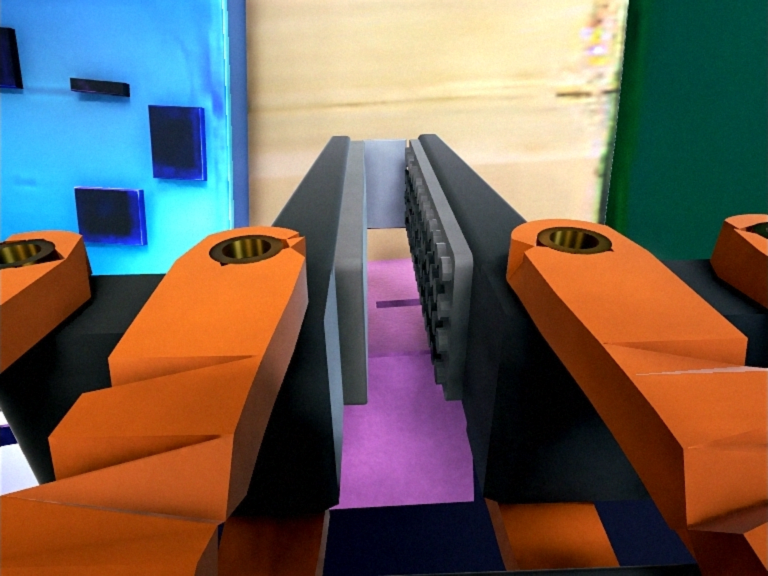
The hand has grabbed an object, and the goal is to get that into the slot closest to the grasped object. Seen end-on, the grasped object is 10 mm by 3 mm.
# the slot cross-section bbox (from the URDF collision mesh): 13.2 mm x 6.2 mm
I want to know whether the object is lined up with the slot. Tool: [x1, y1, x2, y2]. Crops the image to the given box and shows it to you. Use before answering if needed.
[250, 70, 520, 340]
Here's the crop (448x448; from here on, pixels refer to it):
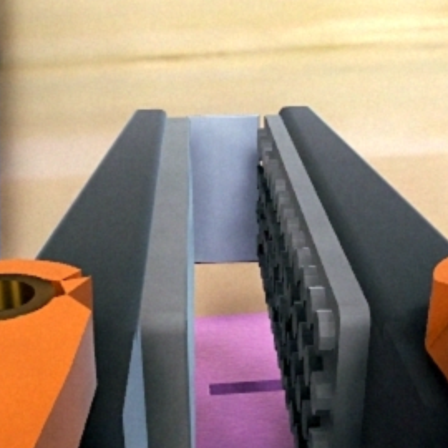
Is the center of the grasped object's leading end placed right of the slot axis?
No
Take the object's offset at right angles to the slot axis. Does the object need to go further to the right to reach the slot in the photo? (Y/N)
Y
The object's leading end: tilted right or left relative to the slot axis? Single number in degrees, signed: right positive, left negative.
-3.1
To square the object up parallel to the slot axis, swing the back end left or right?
Left
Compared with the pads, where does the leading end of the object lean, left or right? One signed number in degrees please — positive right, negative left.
0.0
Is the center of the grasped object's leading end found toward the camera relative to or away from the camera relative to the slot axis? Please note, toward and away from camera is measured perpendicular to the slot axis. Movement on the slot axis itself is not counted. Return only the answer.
Toward
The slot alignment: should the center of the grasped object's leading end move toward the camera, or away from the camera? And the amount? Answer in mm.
Away, 5.0 mm
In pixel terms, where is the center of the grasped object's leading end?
[225, 261]
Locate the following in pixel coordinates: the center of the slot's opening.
[251, 386]
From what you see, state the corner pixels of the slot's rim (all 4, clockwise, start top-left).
[208, 384], [292, 378], [295, 389], [207, 395]
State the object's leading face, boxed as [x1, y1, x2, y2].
[189, 259, 261, 264]
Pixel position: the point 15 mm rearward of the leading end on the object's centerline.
[223, 153]
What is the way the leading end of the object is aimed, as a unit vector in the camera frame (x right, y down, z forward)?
[0.02, 0.97, 0.24]
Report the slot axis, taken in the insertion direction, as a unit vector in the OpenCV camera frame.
[0.07, 0.97, 0.25]
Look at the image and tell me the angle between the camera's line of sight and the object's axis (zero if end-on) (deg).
83.0°
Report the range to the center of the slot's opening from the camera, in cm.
12.4 cm
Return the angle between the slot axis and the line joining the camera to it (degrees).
73.8°
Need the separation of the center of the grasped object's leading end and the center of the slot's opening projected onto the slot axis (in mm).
20.2 mm
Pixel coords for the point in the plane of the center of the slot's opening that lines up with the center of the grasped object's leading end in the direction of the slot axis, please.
[234, 397]
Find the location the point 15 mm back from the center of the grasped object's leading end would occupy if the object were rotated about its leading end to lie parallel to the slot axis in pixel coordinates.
[217, 153]
